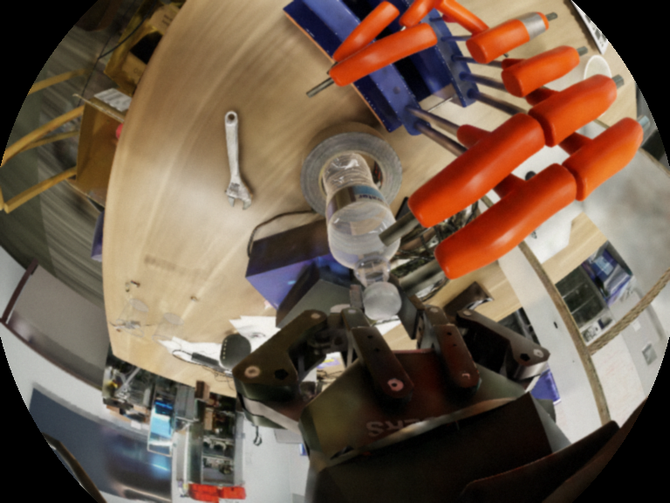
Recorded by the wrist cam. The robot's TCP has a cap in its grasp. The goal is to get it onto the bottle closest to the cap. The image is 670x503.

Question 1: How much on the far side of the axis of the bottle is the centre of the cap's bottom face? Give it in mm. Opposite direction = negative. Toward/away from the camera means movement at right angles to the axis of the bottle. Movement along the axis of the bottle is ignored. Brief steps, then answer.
Leading end at (379, 297), bottle at (375, 279)
Gap along the axis ≈ 17.7 mm
Pushed straight on, it lands at (375, 277)
Its miss has a component of 2.3 px nearer to the camera
Scale that way ≈ 0.81 px/mm
Offset = 2.3 / 0.81 = 2.8 mm
Answer: -2.8
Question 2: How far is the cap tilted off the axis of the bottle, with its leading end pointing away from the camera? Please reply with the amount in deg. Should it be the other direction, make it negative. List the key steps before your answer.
Leading end at (379, 297)
10 mm back along its center line: (382, 306)
If it were straight, that would be at (382, 309)
The difference has a component of 2.0 px nearer to the camera
At about 0.74 px/mm, that's 2.0 / 0.74 = 2.7 mm
Its back end leans asin(2.7 / 10) = 16° that way, so its leading end points further from the camera
Answer: 16
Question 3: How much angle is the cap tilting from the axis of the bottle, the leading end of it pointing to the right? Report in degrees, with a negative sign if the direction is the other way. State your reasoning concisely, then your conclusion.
Leading end at (379, 297)
10 mm back along its center line: (382, 306)
If it were straight, that would be at (382, 309)
The difference has a component of 0.0 px to the right
At about 1.5 px/mm, that's 0.0 / 1.5 = 0.0 mm
Its back end leans asin(0.0 / 10) = 0° that way
Answer: 0
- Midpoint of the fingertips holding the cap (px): (378, 297)
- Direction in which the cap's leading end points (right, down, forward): [0.00, -0.49, 0.87]
